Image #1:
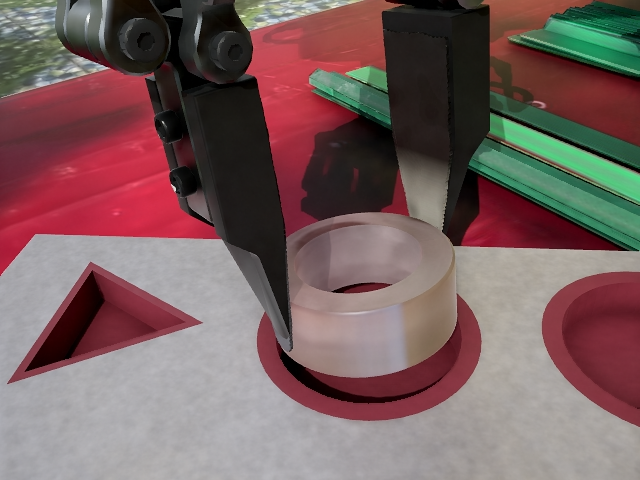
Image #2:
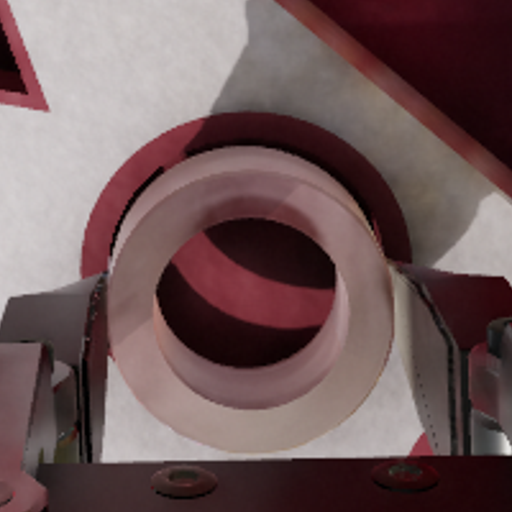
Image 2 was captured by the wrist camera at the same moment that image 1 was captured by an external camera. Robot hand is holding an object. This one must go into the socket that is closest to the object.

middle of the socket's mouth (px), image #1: [367, 330]
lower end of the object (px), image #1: [365, 316]
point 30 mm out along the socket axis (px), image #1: [366, 225]
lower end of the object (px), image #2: [245, 278]
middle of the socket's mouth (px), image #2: [245, 269]
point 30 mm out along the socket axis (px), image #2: [259, 361]
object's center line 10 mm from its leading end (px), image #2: [248, 299]
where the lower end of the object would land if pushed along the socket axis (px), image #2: [243, 267]
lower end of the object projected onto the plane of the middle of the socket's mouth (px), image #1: [365, 330]
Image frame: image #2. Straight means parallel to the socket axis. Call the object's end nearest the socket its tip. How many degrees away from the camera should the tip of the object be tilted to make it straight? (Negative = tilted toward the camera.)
-7°
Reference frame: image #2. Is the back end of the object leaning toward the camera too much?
Yes
